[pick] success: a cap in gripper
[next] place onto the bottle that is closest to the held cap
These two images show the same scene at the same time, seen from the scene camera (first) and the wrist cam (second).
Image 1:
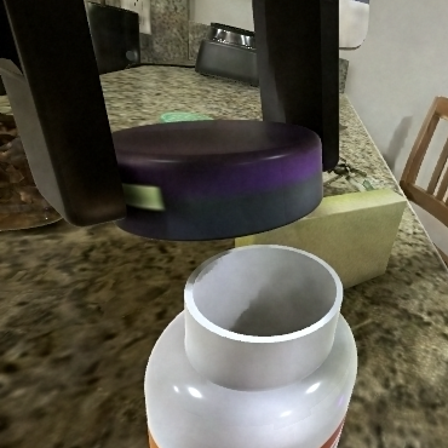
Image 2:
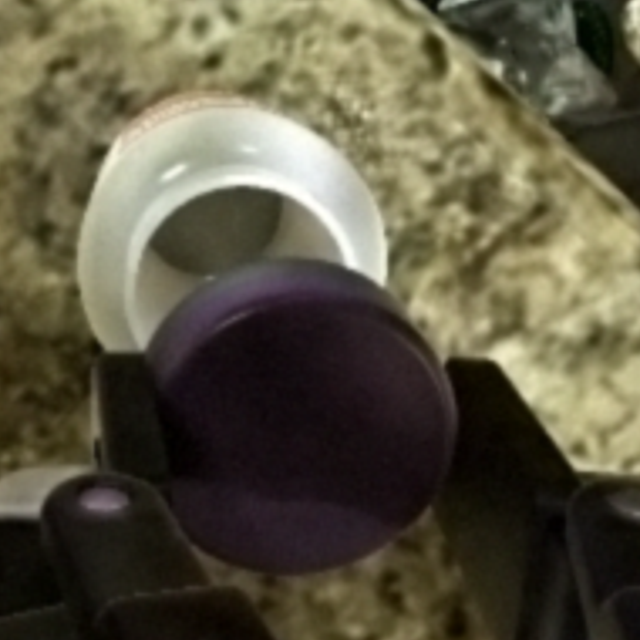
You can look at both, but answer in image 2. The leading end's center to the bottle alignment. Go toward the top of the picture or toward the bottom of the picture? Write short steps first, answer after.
Leading end at (282, 396), bottle at (241, 291)
Gap along the axis ≈ 18.2 mm
Pushed straight on, it lands at (269, 362)
Its miss has a component of 70.8 px toward the bottom of the picture
Scale that way ≈ 6.72 px/mm
Offset = 70.8 / 6.72 = 10.5 mm
Answer: up
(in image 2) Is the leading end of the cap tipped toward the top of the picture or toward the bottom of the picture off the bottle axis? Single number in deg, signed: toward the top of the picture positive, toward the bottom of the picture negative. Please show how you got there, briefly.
Leading end at (282, 396)
10 mm back along its center line: (296, 430)
If it were straight, that would be at (290, 417)
The difference has a component of 13.6 px toward the bottom of the picture
At about 7.72 px/mm, that's 13.6 / 7.72 = 1.8 mm
Its rear end leans asin(1.8 / 10) = 10° that way, so its leading end points toward the top of the picture
Answer: 10
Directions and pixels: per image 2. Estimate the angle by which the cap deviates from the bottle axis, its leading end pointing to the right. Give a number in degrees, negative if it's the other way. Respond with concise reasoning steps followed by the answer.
Leading end at (282, 396)
10 mm back along its center line: (296, 430)
If it were straight, that would be at (290, 417)
The difference has a component of 6.3 px to the right
At about 8.01 px/mm, that's 6.3 / 8.01 = 0.8 mm
Its rear end leans asin(0.8 / 10) = 5° that way, so its leading end points to the left
Answer: -5
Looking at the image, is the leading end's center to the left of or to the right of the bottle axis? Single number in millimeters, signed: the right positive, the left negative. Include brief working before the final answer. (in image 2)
Leading end at (282, 396), bottle at (241, 291)
Gap along the axis ≈ 18.2 mm
Pushed straight on, it lands at (269, 362)
Its miss has a component of 29.4 px to the right
Scale that way ≈ 6.89 px/mm
Offset = 29.4 / 6.89 = 4.3 mm
Answer: 4.3
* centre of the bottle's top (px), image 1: (269, 284)
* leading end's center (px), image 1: (228, 199)
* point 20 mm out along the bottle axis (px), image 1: (278, 207)
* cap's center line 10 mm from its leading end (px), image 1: (221, 152)
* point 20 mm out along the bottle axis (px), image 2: (252, 320)
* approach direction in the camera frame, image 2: [0.03, -0.16, 0.99]
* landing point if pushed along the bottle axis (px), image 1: (226, 268)
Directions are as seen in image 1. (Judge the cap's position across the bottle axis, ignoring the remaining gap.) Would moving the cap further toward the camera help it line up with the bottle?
Yes
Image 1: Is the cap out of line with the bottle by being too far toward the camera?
No
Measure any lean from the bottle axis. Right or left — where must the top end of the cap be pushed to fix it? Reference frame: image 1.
It must be pushed to the right.
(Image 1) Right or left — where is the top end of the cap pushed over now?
It is pushed over to the left.
